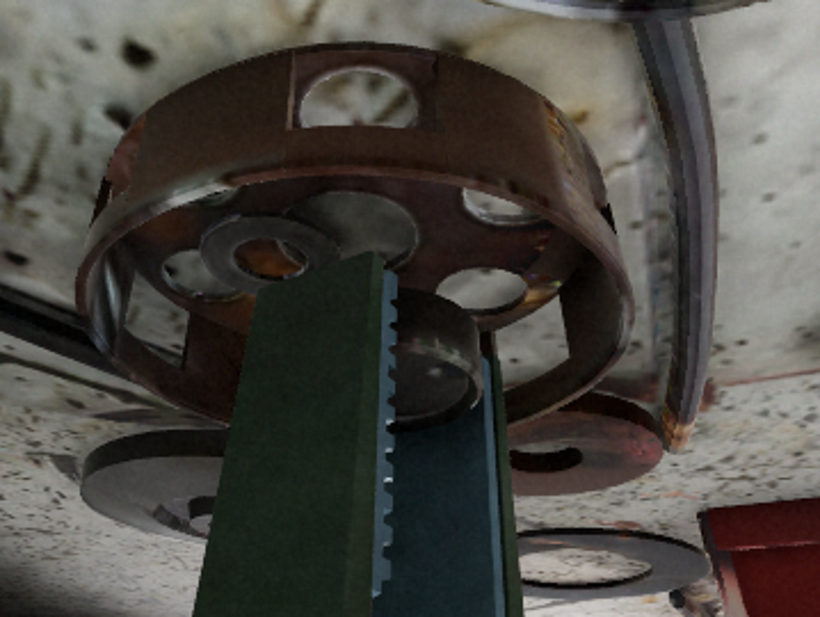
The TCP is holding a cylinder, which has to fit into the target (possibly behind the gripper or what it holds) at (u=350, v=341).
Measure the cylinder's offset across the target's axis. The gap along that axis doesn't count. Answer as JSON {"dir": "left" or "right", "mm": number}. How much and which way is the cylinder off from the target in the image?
{"dir": "right", "mm": 6.2}
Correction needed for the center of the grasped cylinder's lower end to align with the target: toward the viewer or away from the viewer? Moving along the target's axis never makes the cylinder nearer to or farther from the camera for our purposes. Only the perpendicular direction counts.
Away
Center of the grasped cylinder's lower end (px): (385, 334)
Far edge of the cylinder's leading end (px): (383, 376)
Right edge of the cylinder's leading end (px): (477, 337)
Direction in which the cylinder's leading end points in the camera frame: [0.05, -0.76, 0.65]
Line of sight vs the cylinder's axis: 60.8°
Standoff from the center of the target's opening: 0.8 mm
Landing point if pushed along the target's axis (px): (385, 331)
